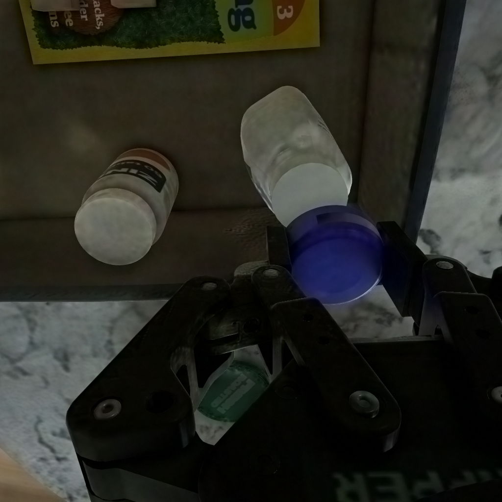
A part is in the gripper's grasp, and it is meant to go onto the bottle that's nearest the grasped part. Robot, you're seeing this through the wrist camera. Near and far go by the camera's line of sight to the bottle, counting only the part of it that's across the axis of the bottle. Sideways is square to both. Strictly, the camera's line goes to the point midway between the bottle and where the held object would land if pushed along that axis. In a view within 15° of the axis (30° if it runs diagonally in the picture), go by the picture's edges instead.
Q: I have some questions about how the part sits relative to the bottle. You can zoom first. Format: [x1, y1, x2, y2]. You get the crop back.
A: [210, 100, 440, 330]
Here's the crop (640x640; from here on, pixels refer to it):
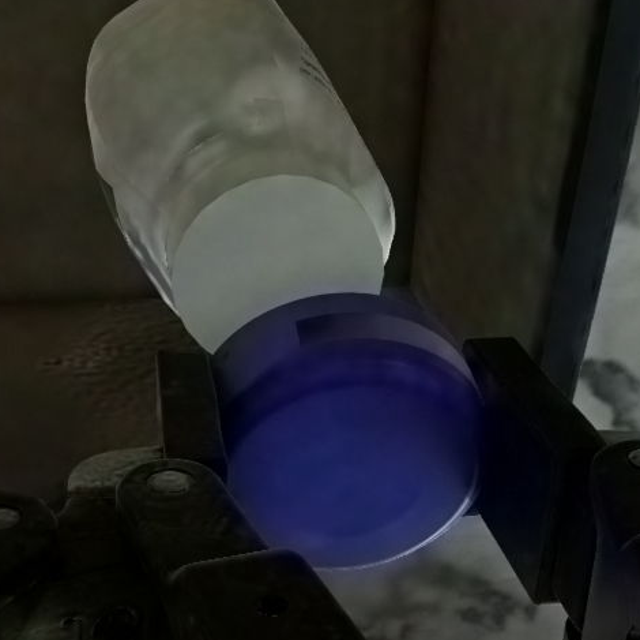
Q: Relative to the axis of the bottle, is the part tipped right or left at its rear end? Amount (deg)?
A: Left, 5°
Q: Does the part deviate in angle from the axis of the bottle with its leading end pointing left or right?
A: Right
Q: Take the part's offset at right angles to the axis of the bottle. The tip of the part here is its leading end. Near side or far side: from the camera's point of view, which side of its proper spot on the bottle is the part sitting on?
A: Far side
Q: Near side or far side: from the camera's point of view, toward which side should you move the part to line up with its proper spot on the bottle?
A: Near side
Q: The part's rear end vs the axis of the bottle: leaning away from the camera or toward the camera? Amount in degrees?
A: Away, 10°
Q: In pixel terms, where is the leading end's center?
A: (328, 401)
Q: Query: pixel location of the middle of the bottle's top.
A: (277, 277)
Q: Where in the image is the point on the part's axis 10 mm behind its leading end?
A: (339, 446)
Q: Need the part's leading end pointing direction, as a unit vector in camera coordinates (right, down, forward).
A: [-0.01, -0.64, 0.77]
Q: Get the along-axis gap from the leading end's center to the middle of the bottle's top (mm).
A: 35 mm
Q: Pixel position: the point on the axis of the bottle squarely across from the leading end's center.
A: (312, 366)
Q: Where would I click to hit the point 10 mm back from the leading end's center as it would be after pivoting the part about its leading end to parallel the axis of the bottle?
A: (341, 434)
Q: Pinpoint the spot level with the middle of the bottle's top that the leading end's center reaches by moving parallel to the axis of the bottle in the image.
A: (291, 308)
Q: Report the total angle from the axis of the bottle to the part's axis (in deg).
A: 11°
